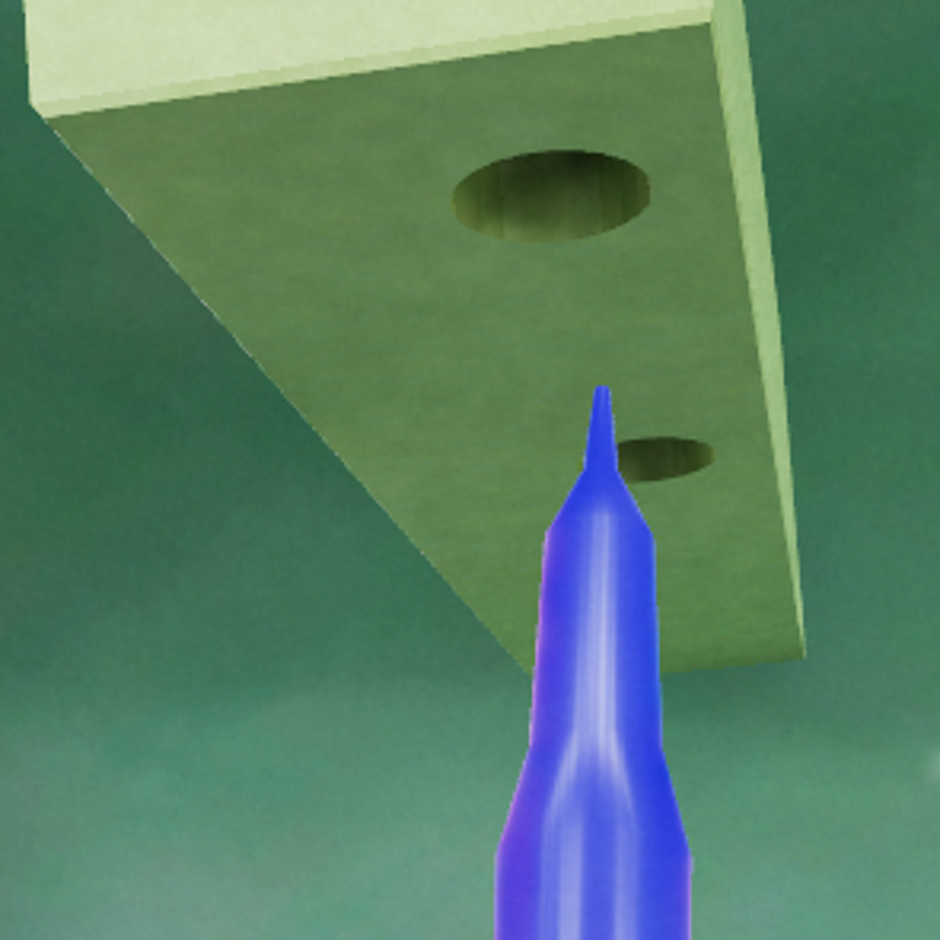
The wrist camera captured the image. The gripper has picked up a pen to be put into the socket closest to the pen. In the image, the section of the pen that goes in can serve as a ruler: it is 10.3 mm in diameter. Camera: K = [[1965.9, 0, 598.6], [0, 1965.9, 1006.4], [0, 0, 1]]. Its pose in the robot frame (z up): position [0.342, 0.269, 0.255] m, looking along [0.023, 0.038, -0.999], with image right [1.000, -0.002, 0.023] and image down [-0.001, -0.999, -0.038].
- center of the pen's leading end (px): [602, 389]
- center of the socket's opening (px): [551, 198]
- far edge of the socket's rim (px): [555, 242]
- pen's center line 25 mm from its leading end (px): [594, 820]
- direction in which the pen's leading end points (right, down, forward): [0.02, -0.98, 0.20]
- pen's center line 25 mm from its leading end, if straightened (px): [635, 835]
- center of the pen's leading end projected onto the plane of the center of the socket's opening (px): [584, 157]
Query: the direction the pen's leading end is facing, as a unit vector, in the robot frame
[0.02, 0.99, -0.16]
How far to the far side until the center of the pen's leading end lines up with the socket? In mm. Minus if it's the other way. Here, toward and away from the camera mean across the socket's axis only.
4.9
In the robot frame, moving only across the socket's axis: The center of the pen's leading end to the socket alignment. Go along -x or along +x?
-x
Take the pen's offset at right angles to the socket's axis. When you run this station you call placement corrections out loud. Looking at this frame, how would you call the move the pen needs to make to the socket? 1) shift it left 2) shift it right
1
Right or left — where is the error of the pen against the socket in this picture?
Right
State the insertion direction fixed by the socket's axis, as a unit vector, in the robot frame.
[-0.07, 1.00, 0.00]
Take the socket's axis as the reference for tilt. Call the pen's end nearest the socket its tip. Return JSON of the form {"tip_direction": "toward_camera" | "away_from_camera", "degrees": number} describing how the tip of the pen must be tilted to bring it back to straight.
{"tip_direction": "toward_camera", "degrees": 9}
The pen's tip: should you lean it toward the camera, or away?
toward
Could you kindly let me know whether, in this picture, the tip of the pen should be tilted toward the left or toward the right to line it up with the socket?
The tip should be tilted toward the left.
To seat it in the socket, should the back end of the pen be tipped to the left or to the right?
right
